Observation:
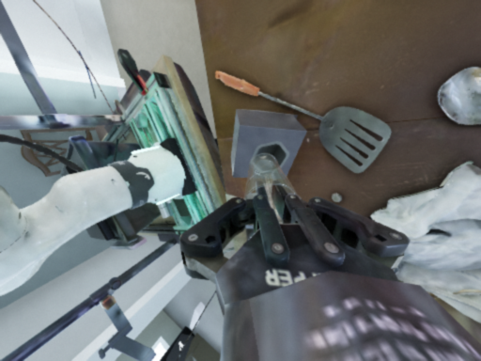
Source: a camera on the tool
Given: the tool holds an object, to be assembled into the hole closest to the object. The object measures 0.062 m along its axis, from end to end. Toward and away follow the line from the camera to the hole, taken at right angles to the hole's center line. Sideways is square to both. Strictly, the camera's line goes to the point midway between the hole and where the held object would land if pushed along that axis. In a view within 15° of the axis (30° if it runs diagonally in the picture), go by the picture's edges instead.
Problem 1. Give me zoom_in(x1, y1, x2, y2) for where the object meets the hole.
zoom_in(200, 130, 310, 240)
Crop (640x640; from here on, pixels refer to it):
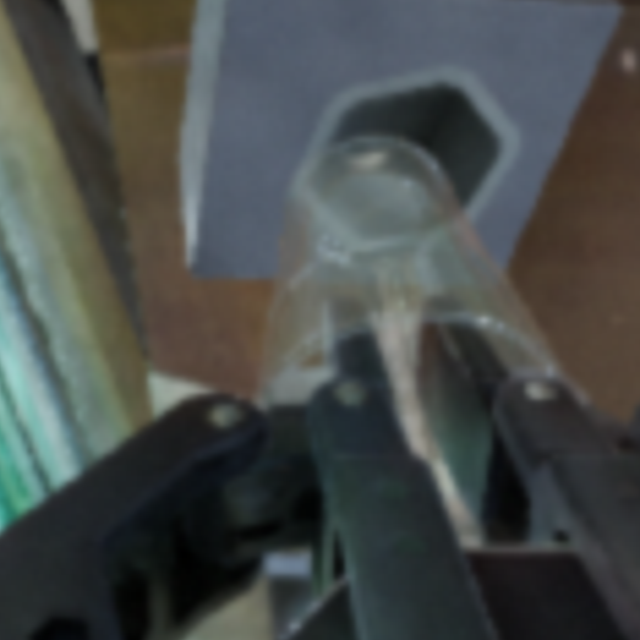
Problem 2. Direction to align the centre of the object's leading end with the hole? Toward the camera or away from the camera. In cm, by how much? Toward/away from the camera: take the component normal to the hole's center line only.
0.84 cm away
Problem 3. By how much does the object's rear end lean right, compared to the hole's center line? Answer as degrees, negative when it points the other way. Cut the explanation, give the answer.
-5
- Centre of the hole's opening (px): x=405, y=167
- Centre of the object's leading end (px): x=366, y=199
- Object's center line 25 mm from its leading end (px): x=380, y=276
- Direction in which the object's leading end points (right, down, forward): [-0.01, -0.70, 0.71]
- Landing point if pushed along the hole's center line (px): x=352, y=157
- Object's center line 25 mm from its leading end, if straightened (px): x=391, y=274
